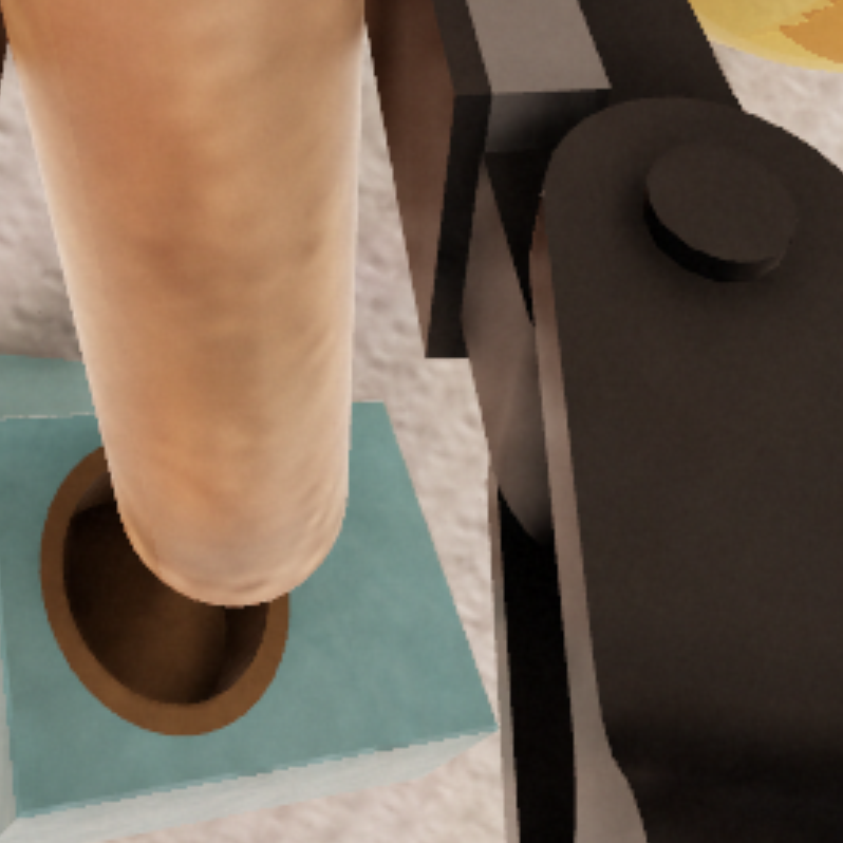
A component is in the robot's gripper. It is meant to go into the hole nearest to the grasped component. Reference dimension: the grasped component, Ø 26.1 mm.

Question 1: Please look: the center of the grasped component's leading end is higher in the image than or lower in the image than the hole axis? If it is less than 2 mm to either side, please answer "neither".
higher
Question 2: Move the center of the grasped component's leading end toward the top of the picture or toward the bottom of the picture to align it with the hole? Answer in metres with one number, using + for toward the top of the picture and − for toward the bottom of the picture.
-0.0026
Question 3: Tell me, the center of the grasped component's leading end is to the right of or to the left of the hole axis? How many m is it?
right, 0.0002 m
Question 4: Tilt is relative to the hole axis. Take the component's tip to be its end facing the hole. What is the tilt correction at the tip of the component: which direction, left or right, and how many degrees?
Left, 26°
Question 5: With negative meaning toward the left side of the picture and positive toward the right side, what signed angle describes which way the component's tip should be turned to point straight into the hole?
-26°
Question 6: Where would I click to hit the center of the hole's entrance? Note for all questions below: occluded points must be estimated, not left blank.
(167, 572)
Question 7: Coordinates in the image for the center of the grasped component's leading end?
(231, 478)
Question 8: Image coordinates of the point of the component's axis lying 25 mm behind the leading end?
(219, 365)
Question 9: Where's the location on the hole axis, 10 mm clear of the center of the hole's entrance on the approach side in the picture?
(198, 538)
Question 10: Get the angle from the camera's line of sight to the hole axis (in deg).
30°
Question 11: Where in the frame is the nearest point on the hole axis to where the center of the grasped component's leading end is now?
(230, 502)
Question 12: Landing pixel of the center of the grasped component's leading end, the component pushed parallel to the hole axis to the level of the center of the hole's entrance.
(168, 549)
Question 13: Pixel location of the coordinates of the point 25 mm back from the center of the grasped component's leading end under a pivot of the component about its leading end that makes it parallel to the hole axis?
(327, 370)
